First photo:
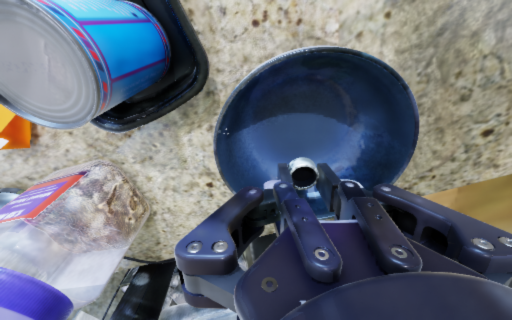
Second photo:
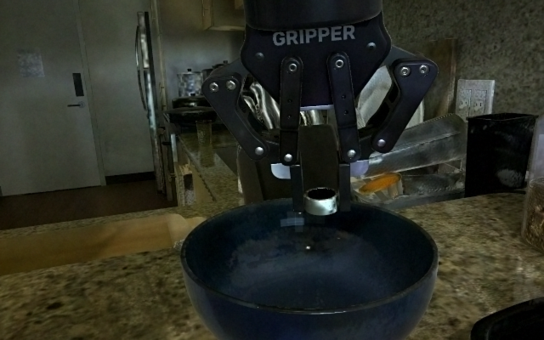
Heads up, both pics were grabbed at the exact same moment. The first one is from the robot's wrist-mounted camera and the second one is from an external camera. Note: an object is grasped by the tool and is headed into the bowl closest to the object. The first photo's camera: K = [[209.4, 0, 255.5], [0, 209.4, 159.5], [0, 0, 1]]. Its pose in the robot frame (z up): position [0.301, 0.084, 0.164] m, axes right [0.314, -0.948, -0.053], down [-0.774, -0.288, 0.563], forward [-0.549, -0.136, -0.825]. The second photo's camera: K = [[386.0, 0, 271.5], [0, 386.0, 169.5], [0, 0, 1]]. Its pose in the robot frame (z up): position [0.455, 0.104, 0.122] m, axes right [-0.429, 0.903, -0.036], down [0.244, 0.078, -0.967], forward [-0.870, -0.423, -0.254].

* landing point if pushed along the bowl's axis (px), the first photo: (297, 154)
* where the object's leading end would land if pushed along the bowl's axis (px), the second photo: (321, 238)
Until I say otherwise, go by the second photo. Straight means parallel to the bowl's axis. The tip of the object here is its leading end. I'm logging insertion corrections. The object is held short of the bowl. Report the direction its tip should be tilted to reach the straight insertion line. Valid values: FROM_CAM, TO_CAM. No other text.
TO_CAM
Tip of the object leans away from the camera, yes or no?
Yes
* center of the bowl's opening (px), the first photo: (310, 157)
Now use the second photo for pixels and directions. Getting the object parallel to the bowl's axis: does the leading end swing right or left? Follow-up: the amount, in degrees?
2 degrees left
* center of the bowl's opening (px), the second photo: (305, 236)
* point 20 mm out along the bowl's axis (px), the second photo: (305, 210)
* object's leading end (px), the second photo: (321, 207)
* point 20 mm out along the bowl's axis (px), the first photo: (314, 171)
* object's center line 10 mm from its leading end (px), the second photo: (321, 194)
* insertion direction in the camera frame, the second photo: [0.04, 0.97, 0.25]
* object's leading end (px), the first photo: (301, 170)
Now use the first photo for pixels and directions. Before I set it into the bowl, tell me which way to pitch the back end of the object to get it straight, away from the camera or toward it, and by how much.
Away from the camera by 4°
